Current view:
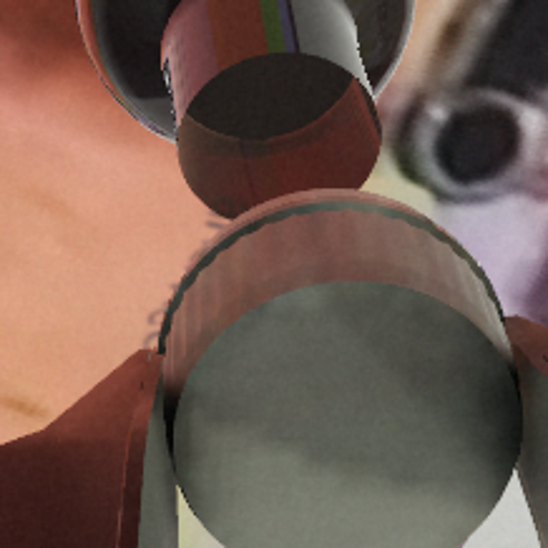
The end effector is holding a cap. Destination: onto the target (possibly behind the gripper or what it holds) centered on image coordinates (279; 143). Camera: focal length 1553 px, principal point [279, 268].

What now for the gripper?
Tilt the cap's tail end 14 deg away from the viewer, pivoting on its leading end. Then push it straight on.
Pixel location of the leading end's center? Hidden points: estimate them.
[327, 336]
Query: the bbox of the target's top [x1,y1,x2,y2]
[176, 52, 382, 228]
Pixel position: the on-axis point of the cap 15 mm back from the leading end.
[343, 417]
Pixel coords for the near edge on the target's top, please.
[259, 54]
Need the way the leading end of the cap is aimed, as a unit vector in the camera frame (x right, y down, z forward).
[-0.06, -0.40, 0.92]
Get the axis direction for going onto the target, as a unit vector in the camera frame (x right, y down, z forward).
[-0.12, -0.59, 0.80]
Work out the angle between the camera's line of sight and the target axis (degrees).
33 deg
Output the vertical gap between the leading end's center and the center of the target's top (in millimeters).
32 mm
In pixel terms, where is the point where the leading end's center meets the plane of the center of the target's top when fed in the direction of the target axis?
[284, 146]
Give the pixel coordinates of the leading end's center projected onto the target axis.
[322, 332]
